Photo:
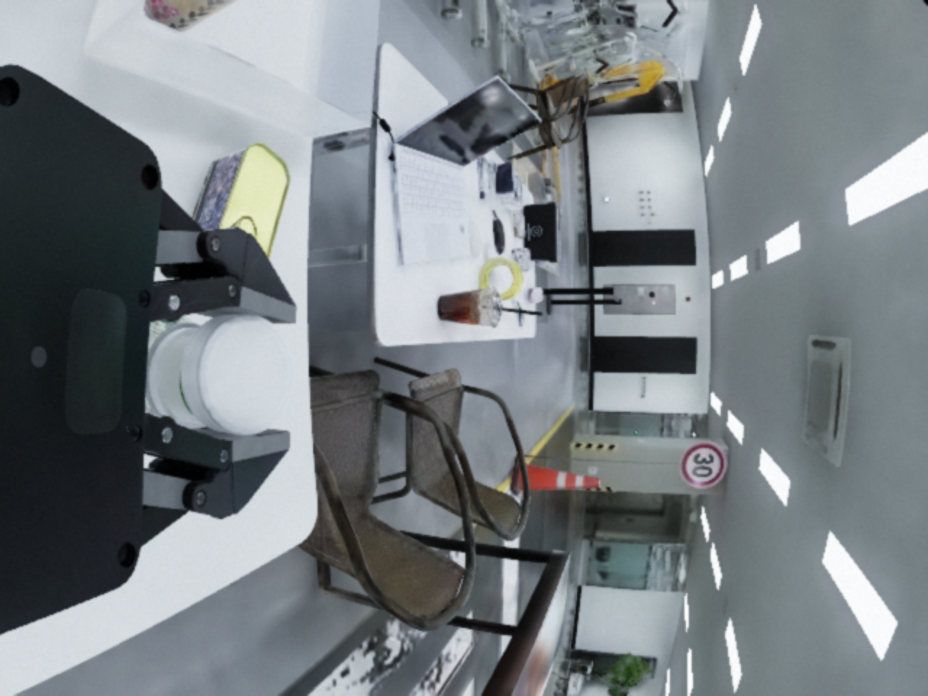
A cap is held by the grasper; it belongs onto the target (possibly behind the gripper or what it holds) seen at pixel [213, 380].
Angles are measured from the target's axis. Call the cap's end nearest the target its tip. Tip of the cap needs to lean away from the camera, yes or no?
No
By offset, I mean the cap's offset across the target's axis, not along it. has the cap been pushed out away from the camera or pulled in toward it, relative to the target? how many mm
pulled in toward the camera, 6.6 mm
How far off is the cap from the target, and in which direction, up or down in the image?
2.6 mm up
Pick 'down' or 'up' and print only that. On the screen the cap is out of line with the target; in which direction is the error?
up
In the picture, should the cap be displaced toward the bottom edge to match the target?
Yes
